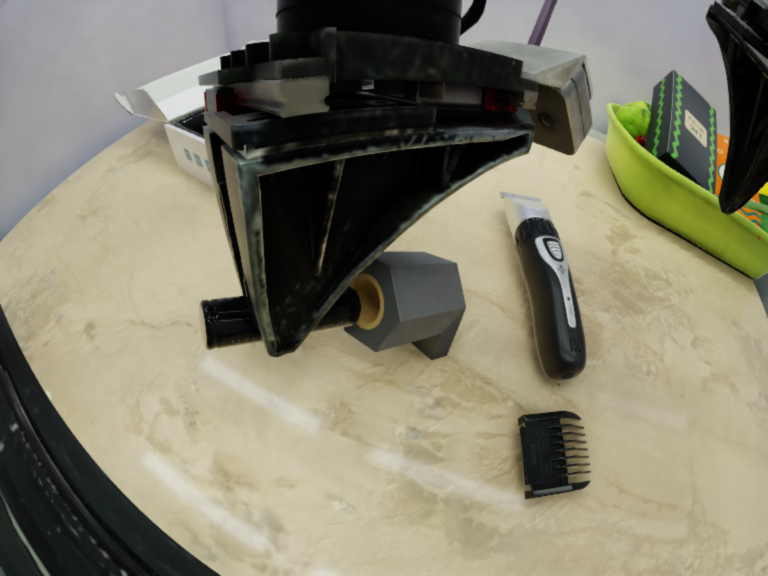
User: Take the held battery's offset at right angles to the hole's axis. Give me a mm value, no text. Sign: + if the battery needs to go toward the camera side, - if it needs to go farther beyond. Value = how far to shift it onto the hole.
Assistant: 6.2

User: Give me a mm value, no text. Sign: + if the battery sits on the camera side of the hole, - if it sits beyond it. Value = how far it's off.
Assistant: -6.2

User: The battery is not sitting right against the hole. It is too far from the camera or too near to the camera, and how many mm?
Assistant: Too far from the camera, by 6.2 mm.

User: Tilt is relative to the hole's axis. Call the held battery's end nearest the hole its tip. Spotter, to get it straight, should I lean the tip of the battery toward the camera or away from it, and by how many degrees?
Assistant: Away from the camera, 3.0°

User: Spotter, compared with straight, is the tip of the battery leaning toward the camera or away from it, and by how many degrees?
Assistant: Toward the camera, 3.0°

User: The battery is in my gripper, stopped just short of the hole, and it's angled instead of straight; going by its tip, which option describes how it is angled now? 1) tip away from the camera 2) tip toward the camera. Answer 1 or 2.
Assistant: 2
